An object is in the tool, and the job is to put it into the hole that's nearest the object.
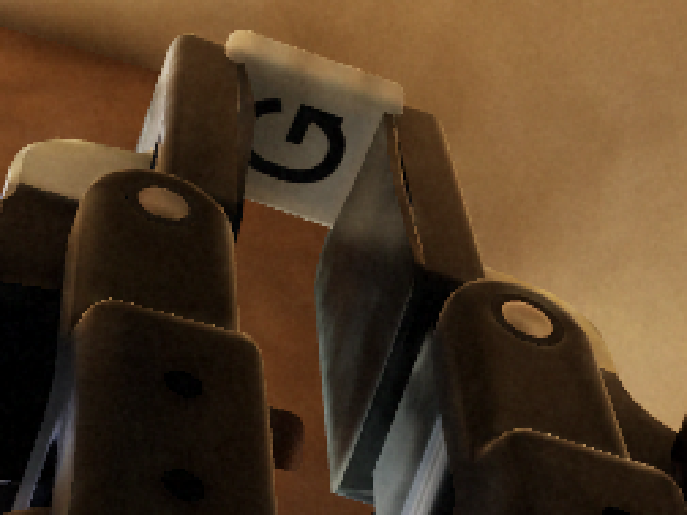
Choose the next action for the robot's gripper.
Swing the object's rear end 4° to the left and 6° further from the camera, pivoting on its leading end. Move the object 1.8 mm to the right and 5.6 mm nearer to the camera. Then push it straight in.

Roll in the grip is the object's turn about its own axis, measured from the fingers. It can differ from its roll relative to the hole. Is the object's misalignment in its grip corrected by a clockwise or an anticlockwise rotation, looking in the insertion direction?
Anticlockwise

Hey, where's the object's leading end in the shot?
(262, 193)

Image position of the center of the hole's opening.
(202, 416)

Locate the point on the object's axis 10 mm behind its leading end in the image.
(292, 126)

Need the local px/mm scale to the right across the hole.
9.4

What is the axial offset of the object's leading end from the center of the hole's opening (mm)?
25.4

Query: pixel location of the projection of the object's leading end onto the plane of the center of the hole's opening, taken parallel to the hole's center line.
(199, 373)

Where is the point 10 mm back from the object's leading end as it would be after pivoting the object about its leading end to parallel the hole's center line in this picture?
(288, 117)

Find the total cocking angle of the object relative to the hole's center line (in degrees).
7
